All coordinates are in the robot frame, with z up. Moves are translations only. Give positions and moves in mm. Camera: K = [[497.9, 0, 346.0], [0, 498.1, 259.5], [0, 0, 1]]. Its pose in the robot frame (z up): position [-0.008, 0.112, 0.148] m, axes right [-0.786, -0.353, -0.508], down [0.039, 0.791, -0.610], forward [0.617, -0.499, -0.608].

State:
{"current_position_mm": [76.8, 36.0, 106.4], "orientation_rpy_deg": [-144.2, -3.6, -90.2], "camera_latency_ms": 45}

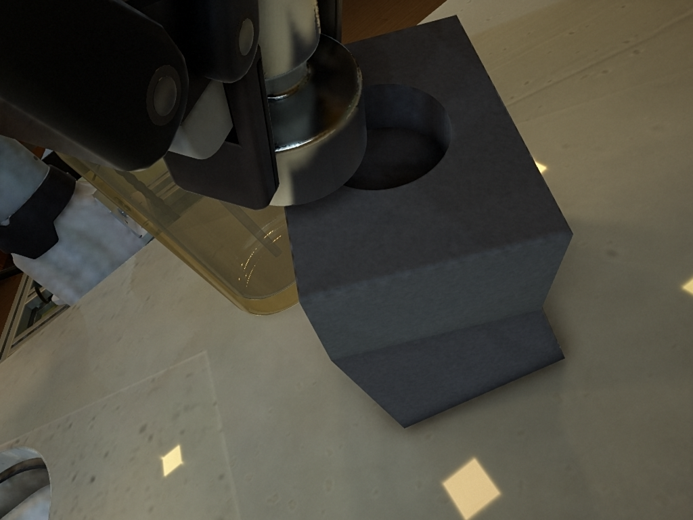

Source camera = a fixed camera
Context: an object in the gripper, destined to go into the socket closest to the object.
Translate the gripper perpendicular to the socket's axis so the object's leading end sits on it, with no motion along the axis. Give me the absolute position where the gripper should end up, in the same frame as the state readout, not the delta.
[61.7, 20.6, 100.7]
